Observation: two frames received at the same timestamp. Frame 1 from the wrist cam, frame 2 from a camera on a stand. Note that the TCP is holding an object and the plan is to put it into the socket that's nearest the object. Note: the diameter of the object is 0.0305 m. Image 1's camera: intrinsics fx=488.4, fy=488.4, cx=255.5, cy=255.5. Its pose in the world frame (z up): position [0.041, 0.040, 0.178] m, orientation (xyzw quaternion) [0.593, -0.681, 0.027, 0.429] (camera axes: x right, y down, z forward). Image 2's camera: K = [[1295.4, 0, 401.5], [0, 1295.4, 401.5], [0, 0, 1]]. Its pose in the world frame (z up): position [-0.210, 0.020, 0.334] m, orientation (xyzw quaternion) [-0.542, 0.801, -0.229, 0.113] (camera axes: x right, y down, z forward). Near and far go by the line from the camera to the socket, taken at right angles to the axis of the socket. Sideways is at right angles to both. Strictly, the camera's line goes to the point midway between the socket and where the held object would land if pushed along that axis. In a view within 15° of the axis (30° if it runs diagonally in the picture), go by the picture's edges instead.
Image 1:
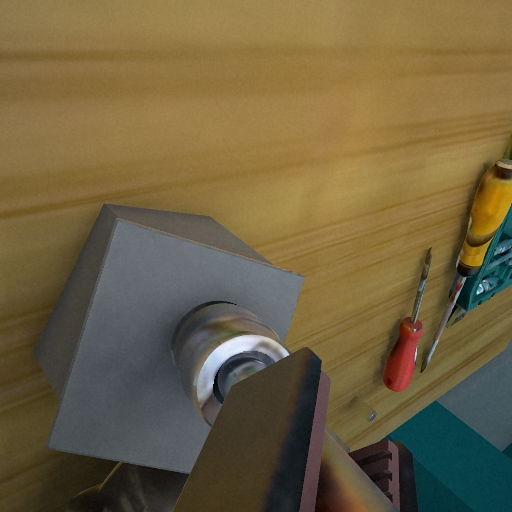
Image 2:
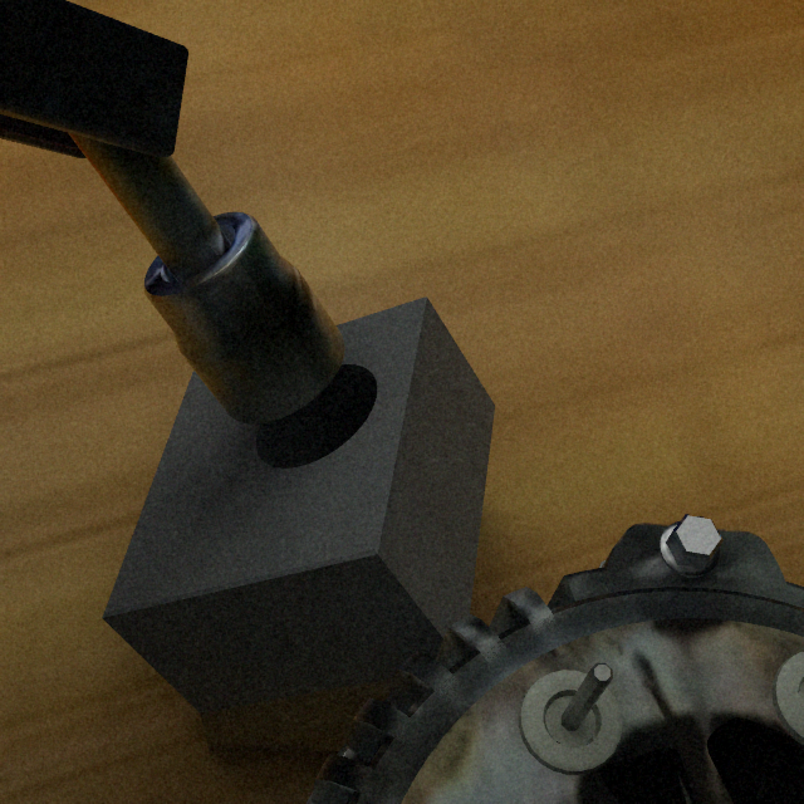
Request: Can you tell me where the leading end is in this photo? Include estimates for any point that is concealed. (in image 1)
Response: (221,349)
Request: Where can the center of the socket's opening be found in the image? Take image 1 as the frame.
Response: (217,345)
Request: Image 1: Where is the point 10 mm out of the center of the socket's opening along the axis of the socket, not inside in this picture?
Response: (222,353)
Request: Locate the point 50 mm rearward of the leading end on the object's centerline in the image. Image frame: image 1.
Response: (263,406)
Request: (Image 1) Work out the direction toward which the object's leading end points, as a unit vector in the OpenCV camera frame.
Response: [-0.26, -0.07, 0.96]
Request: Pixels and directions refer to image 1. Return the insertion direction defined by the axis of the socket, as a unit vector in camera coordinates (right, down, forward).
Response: [-0.25, -0.08, 0.97]
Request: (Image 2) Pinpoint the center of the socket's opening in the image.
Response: (315,414)
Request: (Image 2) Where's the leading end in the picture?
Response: (286,375)
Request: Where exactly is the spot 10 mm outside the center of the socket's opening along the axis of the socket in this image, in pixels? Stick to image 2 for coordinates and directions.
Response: (293,384)
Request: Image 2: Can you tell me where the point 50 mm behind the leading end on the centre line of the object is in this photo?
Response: (159,200)
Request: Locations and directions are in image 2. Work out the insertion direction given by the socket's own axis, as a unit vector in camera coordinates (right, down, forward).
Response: [0.46, 0.68, 0.57]
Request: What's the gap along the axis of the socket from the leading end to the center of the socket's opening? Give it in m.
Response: 0.0118 m
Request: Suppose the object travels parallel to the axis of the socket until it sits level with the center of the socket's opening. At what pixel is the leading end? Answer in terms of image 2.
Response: (313,411)
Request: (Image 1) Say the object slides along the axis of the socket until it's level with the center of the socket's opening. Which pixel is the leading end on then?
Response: (215,340)
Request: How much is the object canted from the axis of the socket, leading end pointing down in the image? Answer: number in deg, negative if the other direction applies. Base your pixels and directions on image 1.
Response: 0.8
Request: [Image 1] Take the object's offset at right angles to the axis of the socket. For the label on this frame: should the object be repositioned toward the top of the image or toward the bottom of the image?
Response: Bottom
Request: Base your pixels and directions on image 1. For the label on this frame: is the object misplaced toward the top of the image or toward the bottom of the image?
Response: Top
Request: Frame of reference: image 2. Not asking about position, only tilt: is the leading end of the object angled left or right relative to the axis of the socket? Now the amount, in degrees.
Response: left, 0.9°
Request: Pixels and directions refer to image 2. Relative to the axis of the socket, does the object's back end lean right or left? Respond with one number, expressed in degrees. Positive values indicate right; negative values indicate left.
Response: 0.9
